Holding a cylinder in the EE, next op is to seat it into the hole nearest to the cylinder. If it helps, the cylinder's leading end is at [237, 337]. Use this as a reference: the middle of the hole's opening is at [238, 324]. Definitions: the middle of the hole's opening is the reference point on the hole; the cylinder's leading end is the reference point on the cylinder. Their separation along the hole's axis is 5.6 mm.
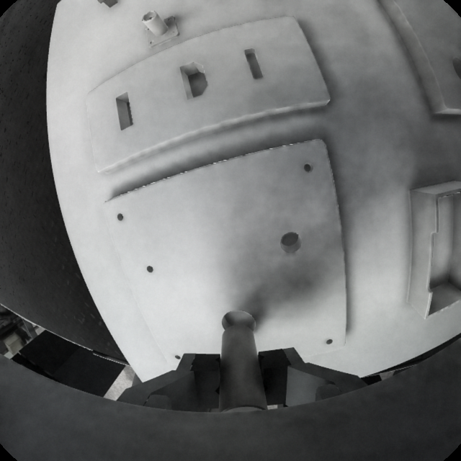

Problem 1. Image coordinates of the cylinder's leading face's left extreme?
[222, 335]
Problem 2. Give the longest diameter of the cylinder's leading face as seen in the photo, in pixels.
32
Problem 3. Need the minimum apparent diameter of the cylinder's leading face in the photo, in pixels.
25
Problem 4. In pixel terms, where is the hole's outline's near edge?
[241, 310]
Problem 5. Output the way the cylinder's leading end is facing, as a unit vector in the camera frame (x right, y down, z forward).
[-0.01, -0.12, 0.99]
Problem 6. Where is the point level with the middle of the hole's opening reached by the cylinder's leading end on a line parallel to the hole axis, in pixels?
[239, 330]
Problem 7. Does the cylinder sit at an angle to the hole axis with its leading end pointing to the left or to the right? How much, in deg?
8° left
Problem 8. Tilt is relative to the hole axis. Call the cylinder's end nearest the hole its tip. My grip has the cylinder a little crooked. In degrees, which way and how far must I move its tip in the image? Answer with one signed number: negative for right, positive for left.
-8°
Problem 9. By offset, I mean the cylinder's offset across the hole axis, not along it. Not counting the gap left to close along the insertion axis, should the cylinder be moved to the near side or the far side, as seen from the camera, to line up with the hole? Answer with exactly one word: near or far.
near
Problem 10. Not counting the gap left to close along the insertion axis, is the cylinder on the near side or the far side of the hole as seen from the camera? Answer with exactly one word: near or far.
far
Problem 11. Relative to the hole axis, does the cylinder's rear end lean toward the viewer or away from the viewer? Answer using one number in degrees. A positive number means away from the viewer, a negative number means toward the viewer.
-8
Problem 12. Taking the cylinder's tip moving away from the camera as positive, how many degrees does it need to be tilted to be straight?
-8°
